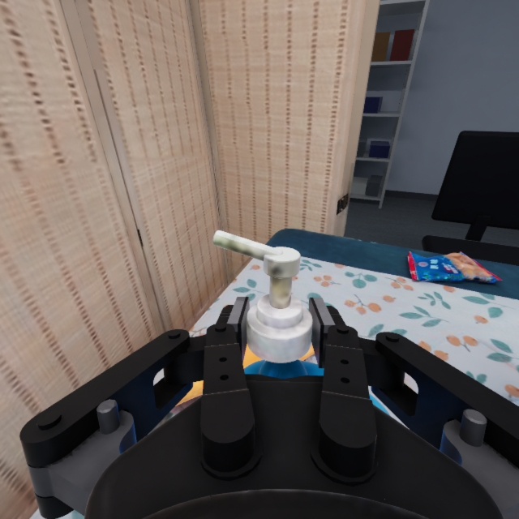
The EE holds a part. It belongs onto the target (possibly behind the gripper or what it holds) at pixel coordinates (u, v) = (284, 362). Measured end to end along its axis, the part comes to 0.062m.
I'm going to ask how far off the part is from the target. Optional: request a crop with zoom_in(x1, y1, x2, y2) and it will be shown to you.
zoom_in(220, 260, 370, 410)
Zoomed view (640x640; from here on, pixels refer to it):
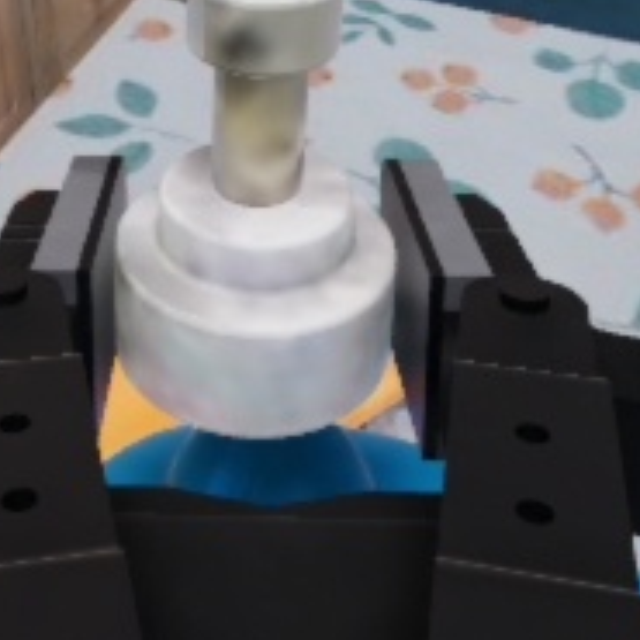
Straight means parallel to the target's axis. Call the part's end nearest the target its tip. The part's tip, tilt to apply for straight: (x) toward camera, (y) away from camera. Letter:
y
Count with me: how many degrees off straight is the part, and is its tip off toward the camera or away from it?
7 degrees, toward the camera.
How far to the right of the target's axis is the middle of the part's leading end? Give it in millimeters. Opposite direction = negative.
-4
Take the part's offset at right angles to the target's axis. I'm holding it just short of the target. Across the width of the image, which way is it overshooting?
To the left.
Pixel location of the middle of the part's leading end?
[250, 339]
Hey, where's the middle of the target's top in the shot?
[274, 435]
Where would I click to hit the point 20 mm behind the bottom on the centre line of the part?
[255, 213]
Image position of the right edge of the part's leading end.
[388, 350]
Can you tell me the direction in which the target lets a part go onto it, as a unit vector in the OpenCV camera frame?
[0.01, 0.86, 0.52]
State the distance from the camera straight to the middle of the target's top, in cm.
17.7 cm
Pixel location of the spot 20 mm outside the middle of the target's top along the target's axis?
[280, 334]
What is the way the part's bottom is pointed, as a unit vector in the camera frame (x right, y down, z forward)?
[-0.01, 0.91, 0.41]
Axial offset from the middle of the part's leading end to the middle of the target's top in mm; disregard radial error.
19 mm
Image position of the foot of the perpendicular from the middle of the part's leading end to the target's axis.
[280, 341]
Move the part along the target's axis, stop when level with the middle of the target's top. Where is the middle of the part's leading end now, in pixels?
[246, 433]
